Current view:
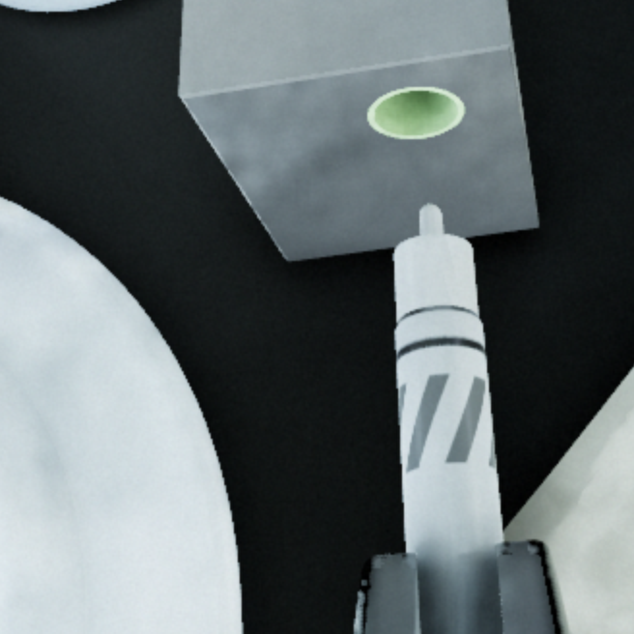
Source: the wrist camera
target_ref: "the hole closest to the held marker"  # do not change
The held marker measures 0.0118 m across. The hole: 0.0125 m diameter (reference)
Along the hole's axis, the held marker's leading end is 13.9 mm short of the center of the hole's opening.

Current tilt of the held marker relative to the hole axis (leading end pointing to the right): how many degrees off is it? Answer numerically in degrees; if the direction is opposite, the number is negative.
1

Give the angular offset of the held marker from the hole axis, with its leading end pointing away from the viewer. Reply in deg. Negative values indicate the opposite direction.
1

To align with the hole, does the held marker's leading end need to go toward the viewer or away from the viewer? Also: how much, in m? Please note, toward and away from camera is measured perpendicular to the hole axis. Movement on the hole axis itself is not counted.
toward, 0.0028 m

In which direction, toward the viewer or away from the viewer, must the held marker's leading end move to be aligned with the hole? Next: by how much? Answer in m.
toward, 0.0028 m
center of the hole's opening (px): (416, 113)
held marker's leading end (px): (430, 205)
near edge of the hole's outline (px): (414, 90)
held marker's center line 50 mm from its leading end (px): (456, 576)
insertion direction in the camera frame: [-0.07, -0.85, 0.52]
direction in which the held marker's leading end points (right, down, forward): [-0.06, -0.84, 0.54]
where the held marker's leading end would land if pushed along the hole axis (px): (422, 123)
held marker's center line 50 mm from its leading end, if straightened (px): (462, 577)
